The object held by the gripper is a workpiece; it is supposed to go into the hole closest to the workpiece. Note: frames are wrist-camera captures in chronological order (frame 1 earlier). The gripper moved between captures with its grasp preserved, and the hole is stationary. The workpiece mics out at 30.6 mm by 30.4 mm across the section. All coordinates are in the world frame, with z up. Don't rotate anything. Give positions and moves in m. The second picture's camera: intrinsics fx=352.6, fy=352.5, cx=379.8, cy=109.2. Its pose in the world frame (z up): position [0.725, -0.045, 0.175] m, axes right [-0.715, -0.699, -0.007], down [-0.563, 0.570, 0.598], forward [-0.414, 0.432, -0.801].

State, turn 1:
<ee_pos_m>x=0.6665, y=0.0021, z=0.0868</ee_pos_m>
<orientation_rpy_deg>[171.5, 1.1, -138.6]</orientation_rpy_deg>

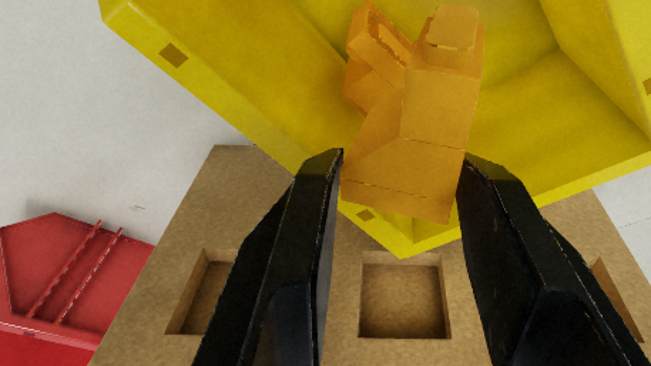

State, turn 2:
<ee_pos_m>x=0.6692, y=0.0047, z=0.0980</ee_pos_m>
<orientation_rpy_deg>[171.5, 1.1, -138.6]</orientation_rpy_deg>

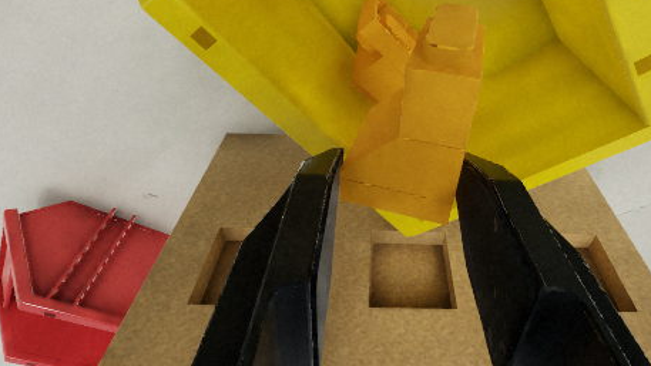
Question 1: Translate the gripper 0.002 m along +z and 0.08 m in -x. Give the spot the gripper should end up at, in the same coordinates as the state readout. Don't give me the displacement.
x=0.5892, y=0.0047, z=0.1000
